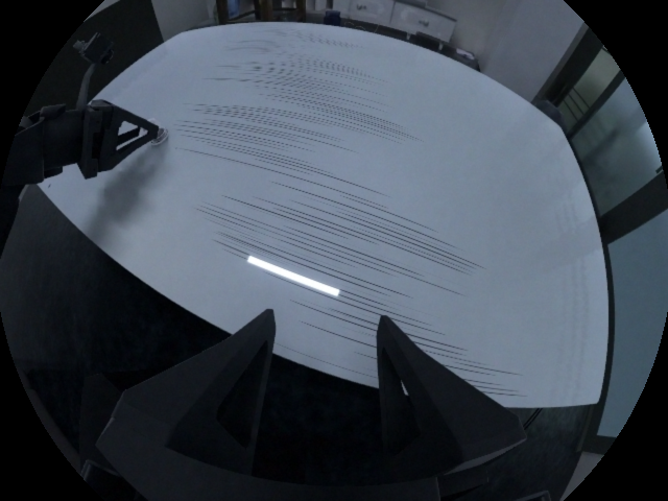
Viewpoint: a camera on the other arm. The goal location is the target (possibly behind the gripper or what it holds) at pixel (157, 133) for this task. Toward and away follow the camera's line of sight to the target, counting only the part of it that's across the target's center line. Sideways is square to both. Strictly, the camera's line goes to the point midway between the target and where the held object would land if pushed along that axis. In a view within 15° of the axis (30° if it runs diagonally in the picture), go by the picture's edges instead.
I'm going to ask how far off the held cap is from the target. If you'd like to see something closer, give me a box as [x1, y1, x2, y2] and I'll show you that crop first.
[100, 90, 210, 200]
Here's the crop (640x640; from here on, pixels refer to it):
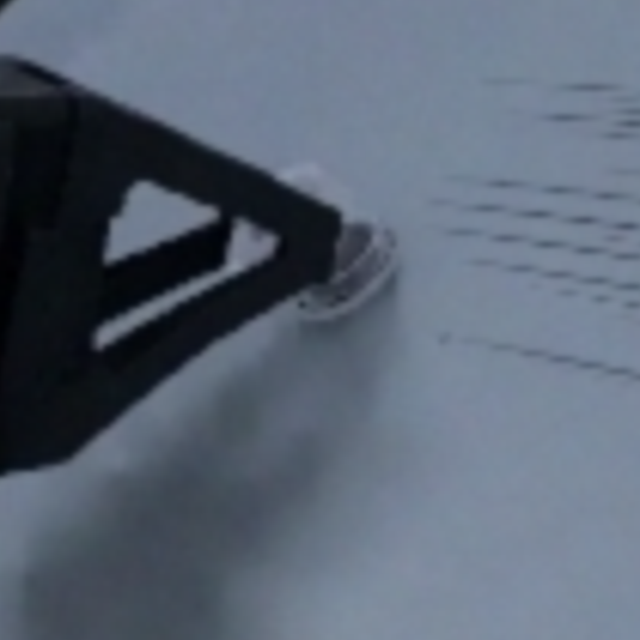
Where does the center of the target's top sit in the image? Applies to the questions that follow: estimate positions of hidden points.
(332, 252)
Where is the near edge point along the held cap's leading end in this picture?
(325, 274)
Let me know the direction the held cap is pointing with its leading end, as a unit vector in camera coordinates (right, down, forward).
[0.08, 0.08, 0.99]
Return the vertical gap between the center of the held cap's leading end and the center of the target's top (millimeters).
14.0
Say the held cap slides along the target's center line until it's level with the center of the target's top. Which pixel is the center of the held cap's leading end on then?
(332, 287)
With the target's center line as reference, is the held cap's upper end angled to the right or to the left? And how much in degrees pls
18 degrees left
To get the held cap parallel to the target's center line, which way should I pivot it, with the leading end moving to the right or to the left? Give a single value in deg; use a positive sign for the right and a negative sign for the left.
-18
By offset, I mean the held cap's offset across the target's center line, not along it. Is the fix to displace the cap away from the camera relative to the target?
Yes
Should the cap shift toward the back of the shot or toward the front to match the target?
Toward the back
